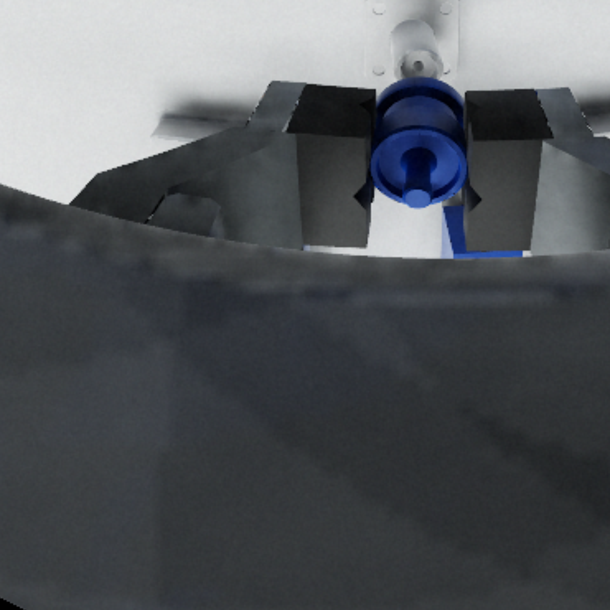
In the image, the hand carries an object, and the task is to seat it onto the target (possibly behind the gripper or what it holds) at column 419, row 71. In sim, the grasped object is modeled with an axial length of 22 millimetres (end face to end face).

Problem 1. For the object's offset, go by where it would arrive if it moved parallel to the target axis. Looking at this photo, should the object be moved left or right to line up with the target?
It should be moved right.
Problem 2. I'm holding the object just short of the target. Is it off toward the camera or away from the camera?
It's off away from the camera.
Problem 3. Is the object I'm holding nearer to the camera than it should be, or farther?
It's farther than it should be.
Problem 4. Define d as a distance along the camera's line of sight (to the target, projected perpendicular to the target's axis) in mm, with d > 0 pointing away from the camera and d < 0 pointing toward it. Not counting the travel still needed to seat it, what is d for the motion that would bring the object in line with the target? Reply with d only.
-3.5
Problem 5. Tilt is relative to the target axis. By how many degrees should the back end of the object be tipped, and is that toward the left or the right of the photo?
5.8°, toward the right.
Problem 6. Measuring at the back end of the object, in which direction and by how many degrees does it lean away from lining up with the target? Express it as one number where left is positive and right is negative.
+5.8°
